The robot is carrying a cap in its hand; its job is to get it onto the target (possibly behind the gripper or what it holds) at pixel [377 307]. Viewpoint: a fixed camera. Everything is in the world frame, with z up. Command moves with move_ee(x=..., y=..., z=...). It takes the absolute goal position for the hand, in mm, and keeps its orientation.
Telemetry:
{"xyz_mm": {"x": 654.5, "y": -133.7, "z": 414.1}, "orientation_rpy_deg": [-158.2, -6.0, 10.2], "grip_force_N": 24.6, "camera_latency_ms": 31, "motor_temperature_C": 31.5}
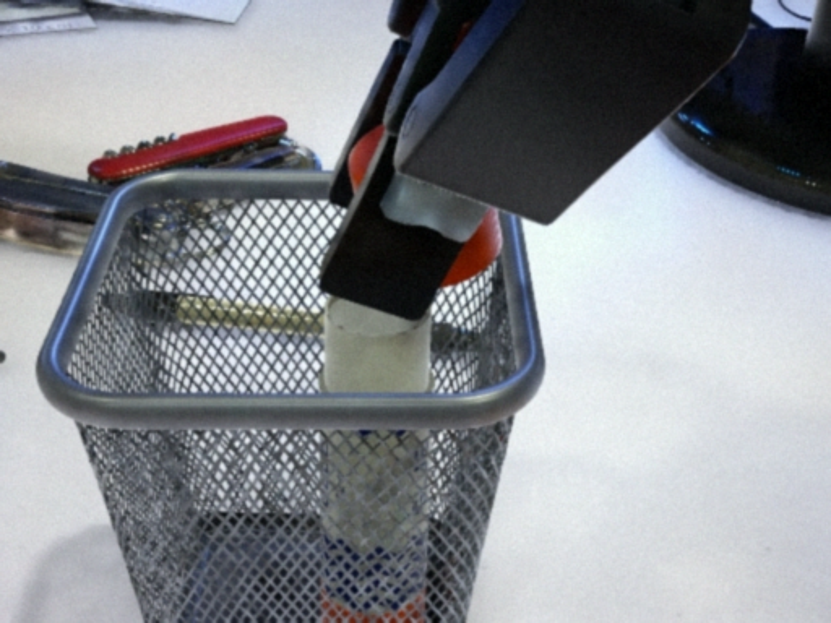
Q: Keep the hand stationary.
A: move_ee(x=654.5, y=-133.7, z=414.1)
